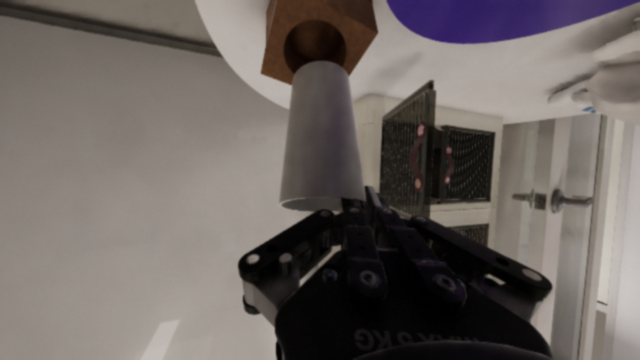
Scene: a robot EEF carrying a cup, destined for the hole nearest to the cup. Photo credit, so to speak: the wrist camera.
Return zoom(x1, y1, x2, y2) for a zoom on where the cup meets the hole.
zoom(180, 0, 530, 350)
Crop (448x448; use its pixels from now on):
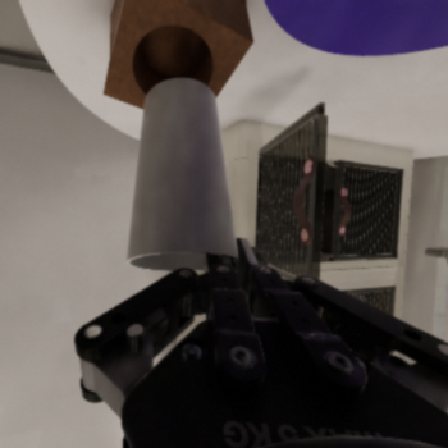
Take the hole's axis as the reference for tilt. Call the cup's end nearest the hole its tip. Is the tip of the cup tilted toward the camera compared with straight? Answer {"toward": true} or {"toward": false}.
{"toward": true}
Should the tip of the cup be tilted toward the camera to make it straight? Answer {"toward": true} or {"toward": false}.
{"toward": false}
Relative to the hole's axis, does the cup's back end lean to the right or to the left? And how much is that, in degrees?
right, 1 degree
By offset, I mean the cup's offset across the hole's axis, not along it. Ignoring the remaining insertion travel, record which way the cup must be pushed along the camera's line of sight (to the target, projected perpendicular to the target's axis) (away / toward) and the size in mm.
Toward, 11.4 mm
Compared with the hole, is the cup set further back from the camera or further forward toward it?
Further back
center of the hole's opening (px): (172, 70)
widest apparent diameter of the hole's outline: 81 px
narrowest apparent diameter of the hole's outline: 79 px
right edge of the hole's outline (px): (213, 71)
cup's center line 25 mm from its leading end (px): (180, 138)
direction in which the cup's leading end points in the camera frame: [-0.01, -0.96, 0.29]
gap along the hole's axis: 0.0246 m
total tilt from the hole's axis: 9 degrees
